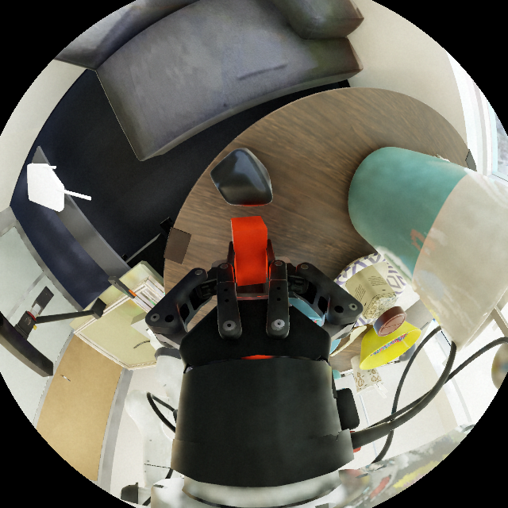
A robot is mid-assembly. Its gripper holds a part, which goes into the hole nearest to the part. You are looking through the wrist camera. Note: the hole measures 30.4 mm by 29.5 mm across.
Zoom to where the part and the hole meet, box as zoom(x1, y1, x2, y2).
zoom(190, 200, 300, 310)
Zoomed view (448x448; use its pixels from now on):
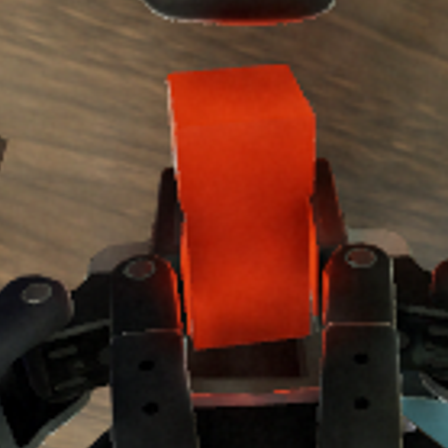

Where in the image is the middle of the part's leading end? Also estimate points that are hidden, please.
[244, 306]

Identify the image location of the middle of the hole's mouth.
[243, 335]

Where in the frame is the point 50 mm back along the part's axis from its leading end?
[237, 130]

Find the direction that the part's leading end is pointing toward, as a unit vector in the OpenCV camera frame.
[0.02, 0.84, 0.55]

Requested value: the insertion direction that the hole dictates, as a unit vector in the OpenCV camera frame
[-0.04, 0.83, 0.55]

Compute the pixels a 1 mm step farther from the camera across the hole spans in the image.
2.7

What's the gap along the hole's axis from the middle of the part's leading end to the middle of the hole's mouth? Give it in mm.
1.8 mm

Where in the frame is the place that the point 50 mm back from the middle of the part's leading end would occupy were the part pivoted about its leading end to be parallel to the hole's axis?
[250, 131]

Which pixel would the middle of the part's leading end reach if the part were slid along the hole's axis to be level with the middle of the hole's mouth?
[243, 312]

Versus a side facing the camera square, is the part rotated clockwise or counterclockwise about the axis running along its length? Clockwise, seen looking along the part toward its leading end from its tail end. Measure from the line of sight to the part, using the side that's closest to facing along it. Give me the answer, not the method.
counterclockwise

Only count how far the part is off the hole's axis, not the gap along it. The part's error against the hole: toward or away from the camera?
Away

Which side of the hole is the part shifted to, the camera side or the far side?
The far side, 8.8 mm.

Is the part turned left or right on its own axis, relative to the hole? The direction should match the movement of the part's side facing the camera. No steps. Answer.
right
